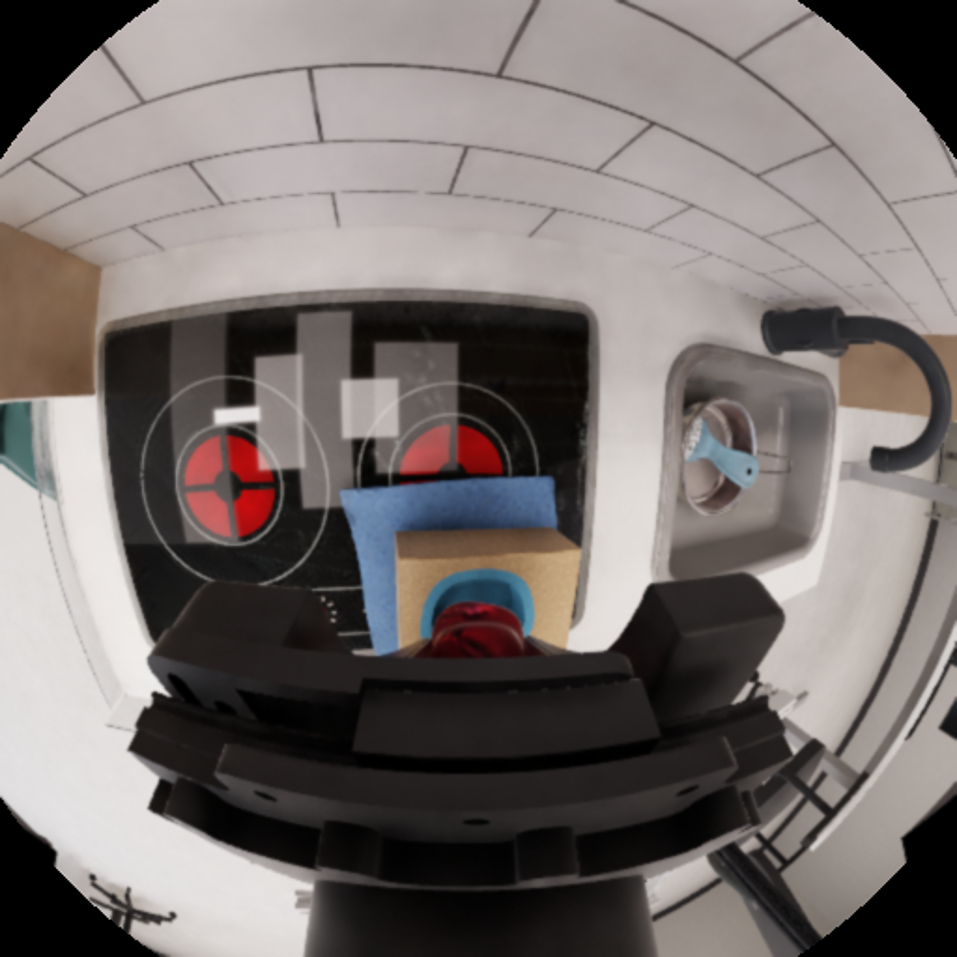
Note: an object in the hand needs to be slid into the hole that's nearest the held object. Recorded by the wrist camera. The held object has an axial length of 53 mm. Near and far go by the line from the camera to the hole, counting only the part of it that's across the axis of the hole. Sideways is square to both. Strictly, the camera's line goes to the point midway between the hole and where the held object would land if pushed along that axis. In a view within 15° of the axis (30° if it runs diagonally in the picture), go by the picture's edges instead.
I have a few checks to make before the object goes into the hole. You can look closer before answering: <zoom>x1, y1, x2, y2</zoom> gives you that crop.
<zoom>360, 510, 570, 720</zoom>
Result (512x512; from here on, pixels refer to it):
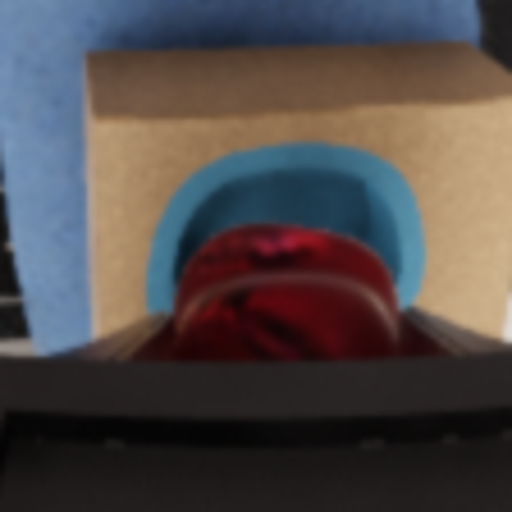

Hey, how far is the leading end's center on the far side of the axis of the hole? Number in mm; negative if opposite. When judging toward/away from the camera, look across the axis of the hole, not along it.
2

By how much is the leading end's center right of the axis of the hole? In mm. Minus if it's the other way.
-3

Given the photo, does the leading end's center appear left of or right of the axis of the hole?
Left

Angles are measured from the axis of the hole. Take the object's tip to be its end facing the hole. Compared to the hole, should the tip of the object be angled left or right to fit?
Left.

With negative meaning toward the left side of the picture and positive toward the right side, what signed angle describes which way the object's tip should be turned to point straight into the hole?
-15°
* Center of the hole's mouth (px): (288, 271)
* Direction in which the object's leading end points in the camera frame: [-0.01, -0.29, 0.96]
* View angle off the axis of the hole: 34°
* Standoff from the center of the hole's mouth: 6 mm
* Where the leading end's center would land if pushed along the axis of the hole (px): (275, 286)
